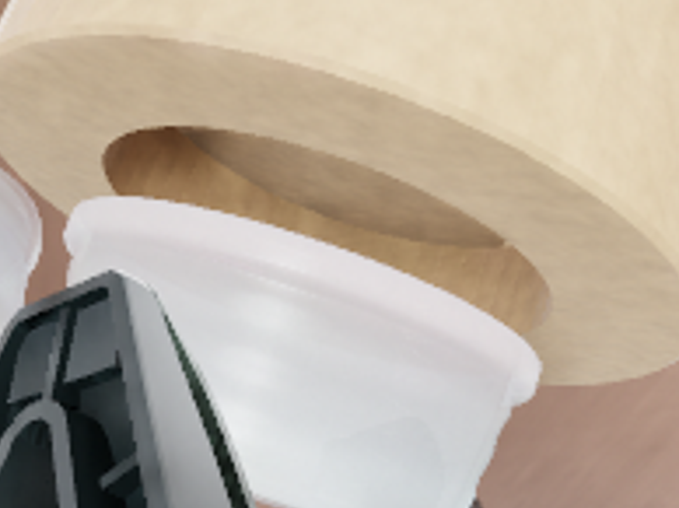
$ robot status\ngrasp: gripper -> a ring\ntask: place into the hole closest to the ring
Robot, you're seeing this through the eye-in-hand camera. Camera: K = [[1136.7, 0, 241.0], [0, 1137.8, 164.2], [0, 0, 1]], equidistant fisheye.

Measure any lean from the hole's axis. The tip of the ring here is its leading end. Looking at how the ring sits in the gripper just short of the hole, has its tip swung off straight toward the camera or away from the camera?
Its tip has swung 4° toward the camera.
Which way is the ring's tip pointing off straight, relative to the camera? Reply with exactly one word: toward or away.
toward
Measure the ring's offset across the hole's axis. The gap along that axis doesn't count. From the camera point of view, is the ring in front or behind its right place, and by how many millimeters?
In front, 5 mm
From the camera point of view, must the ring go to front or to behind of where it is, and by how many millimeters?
To behind, 5 mm
